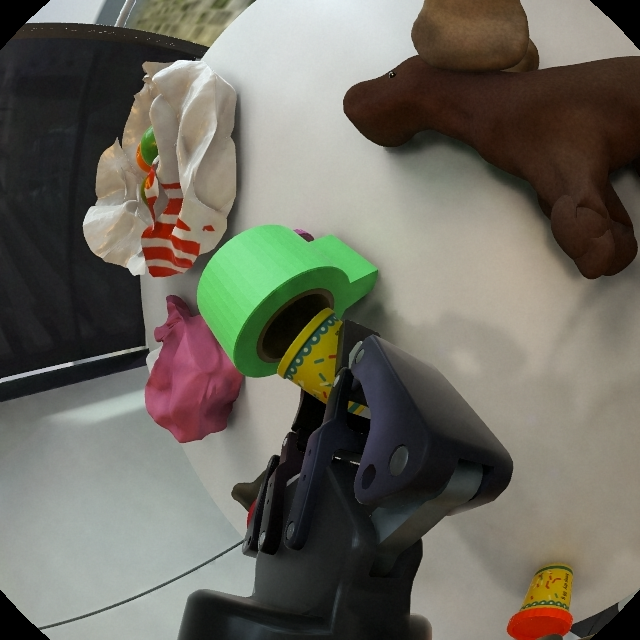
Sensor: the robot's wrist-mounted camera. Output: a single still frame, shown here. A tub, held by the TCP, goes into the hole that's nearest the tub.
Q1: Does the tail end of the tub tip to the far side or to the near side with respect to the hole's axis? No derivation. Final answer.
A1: Far side
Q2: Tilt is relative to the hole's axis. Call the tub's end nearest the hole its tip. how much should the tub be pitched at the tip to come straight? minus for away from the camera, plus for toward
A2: -15.8°
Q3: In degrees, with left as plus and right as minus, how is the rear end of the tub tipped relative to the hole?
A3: -9.4°
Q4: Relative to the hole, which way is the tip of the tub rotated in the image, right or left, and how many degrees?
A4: Left, 9.4 degrees
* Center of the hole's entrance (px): [297, 328]
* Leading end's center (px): [303, 341]
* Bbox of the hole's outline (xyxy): [262, 293, 329, 358]
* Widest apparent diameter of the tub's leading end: 84 px
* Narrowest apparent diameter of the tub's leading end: 14 px
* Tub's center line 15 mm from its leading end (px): [324, 357]
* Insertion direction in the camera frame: [-0.63, -0.64, 0.44]
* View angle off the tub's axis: 80.4°
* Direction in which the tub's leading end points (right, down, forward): [-0.79, -0.60, 0.17]
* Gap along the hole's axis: 8.6 mm
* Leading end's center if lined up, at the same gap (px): [306, 338]
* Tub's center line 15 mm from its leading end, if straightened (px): [320, 360]
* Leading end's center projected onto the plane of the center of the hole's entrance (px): [294, 331]
